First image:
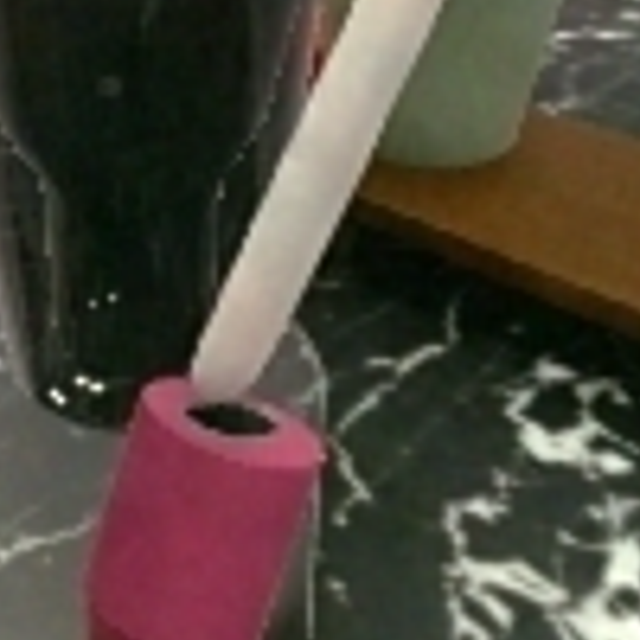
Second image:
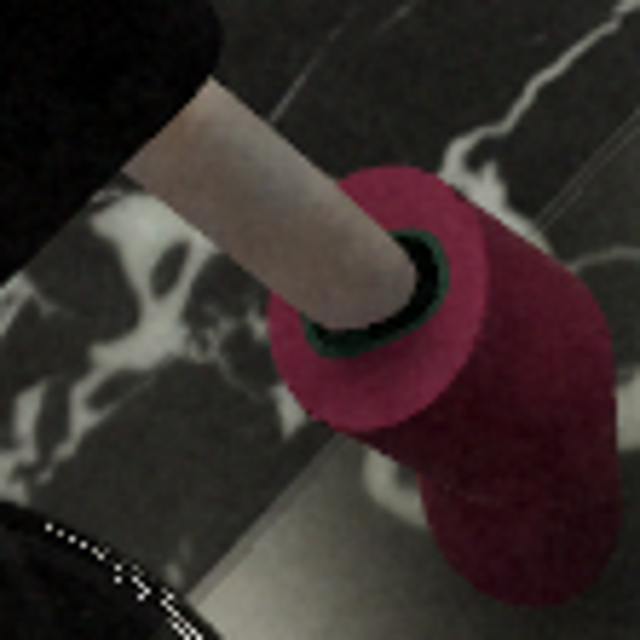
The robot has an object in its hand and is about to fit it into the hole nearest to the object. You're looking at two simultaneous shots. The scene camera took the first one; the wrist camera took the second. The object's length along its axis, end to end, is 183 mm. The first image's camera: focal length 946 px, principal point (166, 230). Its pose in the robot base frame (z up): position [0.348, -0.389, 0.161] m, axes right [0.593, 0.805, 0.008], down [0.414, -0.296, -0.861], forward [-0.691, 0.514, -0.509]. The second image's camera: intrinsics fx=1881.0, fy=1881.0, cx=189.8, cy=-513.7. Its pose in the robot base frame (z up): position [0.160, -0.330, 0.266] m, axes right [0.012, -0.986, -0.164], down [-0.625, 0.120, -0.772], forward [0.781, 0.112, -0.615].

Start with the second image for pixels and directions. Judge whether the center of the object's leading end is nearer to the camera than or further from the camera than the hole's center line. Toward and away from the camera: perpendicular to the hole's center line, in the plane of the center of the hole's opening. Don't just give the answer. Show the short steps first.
The second image: leading end at (384, 308), hole at (373, 292)
The first image: leading end at (212, 396), hole at (233, 419)
Let g be the gap along the axis, d the offset away from the second image's camera, and s the offset downward in the second image
s ≈ 0.8 mm
In the second image it looks -1.8 mm out along the axis: 0.58 g + 0.81 d = -1.8
In the first image it looks 2.2 mm out along the axis: 0.95 g + 0.06 d + 0.31 s = 2.2
Solving: g = 2.3 mm, d = -3.9 mm
So: Nearer
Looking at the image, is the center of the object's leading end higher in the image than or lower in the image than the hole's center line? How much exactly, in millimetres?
Lower, 0.8 mm
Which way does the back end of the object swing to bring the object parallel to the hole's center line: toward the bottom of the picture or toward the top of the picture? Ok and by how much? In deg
Down, 6 deg
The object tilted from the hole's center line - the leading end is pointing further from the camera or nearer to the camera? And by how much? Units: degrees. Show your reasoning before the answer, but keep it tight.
If it were straight, the object would be seen about 35° from end-on
It's seen about 41° from end-on
Its back end leans 41 - 35 = 6° further from the camera, so its leading end points nearer to the camera
So: Nearer, 6 deg
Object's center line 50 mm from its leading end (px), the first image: (357, 89)
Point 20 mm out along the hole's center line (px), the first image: (274, 295)
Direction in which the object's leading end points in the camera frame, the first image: [-0.38, 0.89, 0.25]
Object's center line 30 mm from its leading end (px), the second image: (227, 174)
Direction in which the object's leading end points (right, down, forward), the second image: [0.58, 0.66, 0.47]
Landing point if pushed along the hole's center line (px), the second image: (395, 314)
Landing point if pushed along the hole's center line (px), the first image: (208, 410)
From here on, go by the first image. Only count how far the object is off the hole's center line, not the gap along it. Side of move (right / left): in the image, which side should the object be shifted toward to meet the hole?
Right
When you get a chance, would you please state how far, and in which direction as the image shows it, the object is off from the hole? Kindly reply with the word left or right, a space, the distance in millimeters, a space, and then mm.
left 3.9 mm
